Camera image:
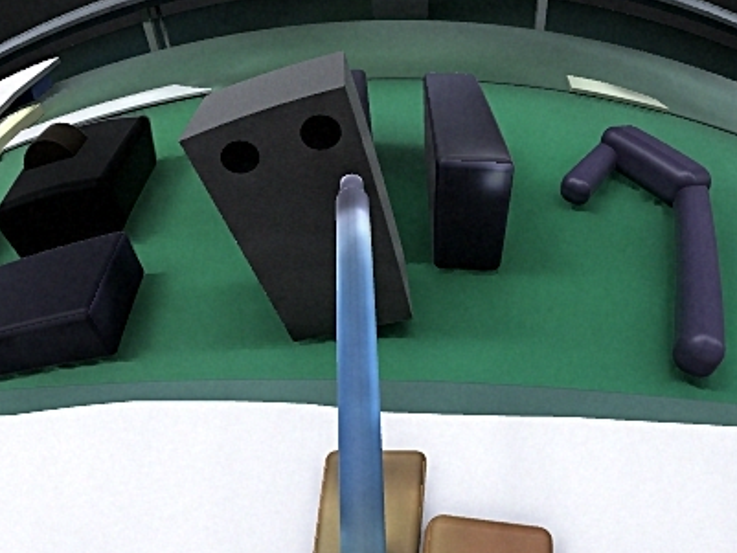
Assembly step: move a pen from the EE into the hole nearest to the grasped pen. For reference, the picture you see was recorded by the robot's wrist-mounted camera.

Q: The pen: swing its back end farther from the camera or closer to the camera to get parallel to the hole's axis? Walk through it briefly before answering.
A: Leading end at [351, 182]
50 mm back along its center line: [356, 344]
If it were straight, that would be at [356, 316]
The difference has a component of 31.0 px farther from the camera
At about 3.48 px/mm, that's 31.0 / 3.48 = 8.9 mm
Its back end leans asin(8.9 / 50) = 10° that way, so its leading end points closer to the camera
So: closer
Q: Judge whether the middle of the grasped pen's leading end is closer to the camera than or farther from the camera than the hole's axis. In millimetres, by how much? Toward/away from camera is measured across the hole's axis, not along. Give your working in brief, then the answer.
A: Leading end at [351, 182], hole at [320, 132]
Gap along the axis ≈ 29.5 mm
Pushed straight in, it lands at [349, 136]
Its miss has a component of 3.4 px farther from the camera
Scale that way ≈ 2.83 px/mm
Offset = 3.4 / 2.83 = 1.2 mm
So: farther, 1.2 mm
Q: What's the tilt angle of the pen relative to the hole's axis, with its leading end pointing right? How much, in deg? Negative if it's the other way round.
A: -1
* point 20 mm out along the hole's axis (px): [318, 161]
